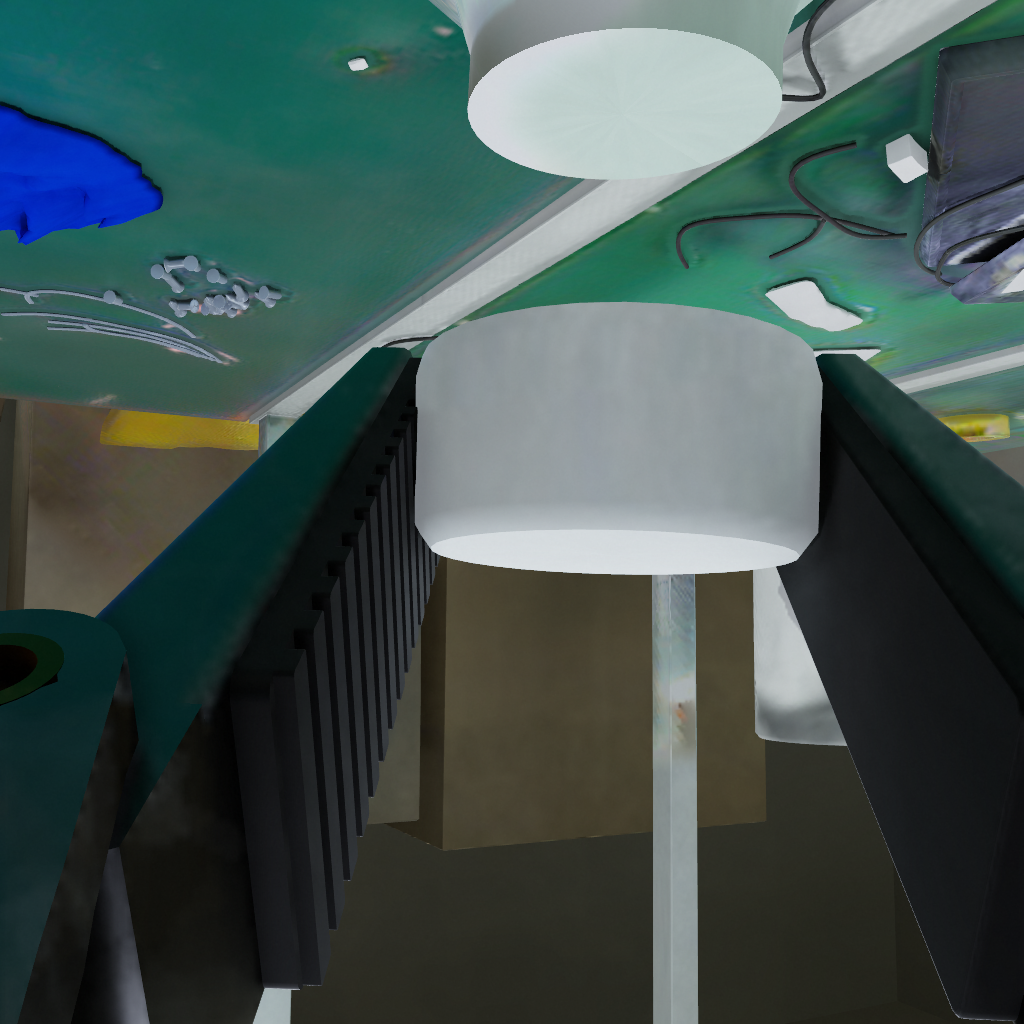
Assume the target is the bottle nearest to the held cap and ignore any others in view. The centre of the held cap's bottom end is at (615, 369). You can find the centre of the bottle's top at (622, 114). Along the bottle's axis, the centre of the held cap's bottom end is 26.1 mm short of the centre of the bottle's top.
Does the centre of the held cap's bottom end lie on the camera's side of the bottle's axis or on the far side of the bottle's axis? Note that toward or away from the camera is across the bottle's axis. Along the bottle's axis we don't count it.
camera's side
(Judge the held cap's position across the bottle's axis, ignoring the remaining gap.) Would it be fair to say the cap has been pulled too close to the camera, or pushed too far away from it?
pulled
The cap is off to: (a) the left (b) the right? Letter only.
a
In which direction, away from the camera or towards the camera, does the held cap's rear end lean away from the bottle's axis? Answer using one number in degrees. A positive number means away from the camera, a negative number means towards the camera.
-3
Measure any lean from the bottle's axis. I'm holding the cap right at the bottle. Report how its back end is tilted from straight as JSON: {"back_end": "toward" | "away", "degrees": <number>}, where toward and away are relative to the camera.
{"back_end": "toward", "degrees": 3}
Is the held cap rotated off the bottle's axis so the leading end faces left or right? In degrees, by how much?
right, 1°
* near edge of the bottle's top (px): (623, 27)
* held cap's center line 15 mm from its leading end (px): (612, 533)
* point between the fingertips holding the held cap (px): (607, 454)
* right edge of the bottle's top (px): (782, 108)
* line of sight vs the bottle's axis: 63°
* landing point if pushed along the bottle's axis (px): (615, 95)
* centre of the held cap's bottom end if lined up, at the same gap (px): (623, 378)
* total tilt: 3°
